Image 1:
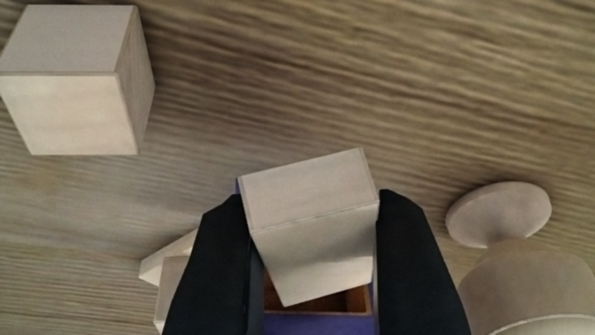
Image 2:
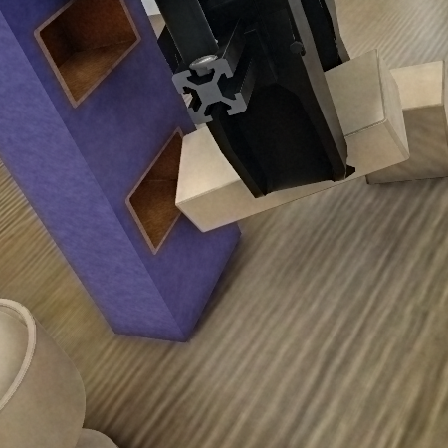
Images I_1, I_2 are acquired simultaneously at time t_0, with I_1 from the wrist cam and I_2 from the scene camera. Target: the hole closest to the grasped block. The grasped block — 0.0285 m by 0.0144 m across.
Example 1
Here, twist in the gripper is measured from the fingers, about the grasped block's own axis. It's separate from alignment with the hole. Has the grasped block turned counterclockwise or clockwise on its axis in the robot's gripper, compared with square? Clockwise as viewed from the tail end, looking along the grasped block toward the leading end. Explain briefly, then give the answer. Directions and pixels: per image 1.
Across its leading end, its midline runs from x=277, y=285 to x=364, y=262
Square in the fingers, that would run from x=275, y=275 to x=367, y=272
So it's rolled about 14° counterclockwise
=> counterclockwise
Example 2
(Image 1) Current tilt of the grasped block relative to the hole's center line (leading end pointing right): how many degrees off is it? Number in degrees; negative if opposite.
8
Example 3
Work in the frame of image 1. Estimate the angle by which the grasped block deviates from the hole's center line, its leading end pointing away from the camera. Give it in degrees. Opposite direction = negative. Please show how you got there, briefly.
Leading end at x=321, y=273
50 mm back along its center line: x=310, y=207
If it were straight, that would be at x=355, y=169
The difference has a component of 43.5 px towards the camera
At about 3.21 px/mm, that's 43.5 / 3.21 = 13.6 mm
Its tail end leans asin(13.6 / 50) = 16° that way, so its leading end points away from the camera
=> 16
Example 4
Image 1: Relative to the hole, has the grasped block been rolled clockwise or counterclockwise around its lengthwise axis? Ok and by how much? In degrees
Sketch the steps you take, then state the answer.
Across its leading end, its midline runs from x=277, y=285 to x=364, y=262
Matched to the hole, that would run from x=275, y=276 to x=366, y=271
So it's rolled about 12° counterclockwise
=> counterclockwise, 12°
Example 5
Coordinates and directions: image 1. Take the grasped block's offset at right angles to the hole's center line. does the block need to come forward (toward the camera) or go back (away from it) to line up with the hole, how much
back, 1.8 mm
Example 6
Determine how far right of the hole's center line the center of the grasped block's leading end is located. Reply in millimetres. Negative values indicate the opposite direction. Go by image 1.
1.7
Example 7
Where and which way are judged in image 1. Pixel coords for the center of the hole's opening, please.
x=312, y=283
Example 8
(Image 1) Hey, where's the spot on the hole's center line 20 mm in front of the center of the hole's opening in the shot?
x=322, y=250
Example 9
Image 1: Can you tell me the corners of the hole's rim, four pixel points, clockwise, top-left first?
x=261, y=255, x=359, y=259, x=366, y=313, x=260, y=310
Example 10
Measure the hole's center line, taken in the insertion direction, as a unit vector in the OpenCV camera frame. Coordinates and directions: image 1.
[-0.13, 0.65, 0.74]
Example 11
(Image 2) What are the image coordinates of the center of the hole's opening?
x=167, y=188
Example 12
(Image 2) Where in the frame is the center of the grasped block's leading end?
x=191, y=183
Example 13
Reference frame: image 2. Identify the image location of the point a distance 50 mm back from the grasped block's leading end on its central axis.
x=352, y=117
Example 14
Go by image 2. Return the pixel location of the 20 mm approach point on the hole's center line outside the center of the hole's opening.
x=224, y=186
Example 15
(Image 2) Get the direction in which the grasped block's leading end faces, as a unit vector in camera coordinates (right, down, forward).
[-0.80, 0.32, 0.50]
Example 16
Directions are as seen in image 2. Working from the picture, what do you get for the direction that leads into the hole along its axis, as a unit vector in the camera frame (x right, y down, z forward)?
[-0.83, 0.02, 0.56]
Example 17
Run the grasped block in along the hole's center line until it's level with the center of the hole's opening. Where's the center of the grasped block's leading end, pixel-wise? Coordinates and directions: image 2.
x=163, y=184
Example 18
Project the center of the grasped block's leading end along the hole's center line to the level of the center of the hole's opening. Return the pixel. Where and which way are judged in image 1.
x=315, y=289
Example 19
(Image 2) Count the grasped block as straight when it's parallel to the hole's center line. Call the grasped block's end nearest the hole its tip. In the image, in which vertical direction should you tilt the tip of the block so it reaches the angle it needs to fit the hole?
Up
